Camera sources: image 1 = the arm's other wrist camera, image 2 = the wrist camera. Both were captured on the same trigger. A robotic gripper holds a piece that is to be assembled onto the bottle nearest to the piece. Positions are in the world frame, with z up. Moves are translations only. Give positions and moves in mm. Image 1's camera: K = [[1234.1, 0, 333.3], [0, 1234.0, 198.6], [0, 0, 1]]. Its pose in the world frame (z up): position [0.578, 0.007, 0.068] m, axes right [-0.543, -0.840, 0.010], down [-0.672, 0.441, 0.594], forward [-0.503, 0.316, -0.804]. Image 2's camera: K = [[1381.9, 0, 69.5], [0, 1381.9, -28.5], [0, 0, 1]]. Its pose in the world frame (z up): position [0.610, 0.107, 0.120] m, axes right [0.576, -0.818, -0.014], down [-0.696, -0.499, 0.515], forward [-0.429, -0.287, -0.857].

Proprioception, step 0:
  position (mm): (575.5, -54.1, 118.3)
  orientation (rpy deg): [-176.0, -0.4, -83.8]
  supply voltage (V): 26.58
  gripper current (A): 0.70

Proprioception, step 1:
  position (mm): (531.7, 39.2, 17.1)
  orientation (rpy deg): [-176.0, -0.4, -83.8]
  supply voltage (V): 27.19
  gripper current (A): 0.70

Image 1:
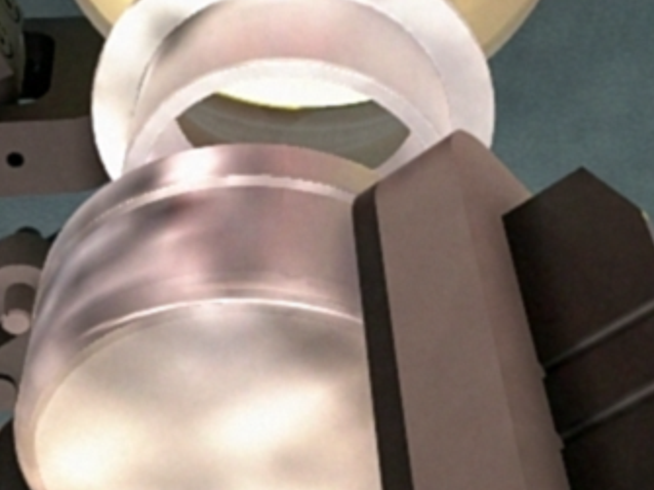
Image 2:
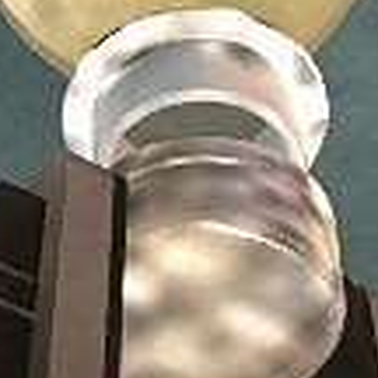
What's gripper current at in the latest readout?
0.70 A
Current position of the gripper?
(531.7, 39.2, 17.1)
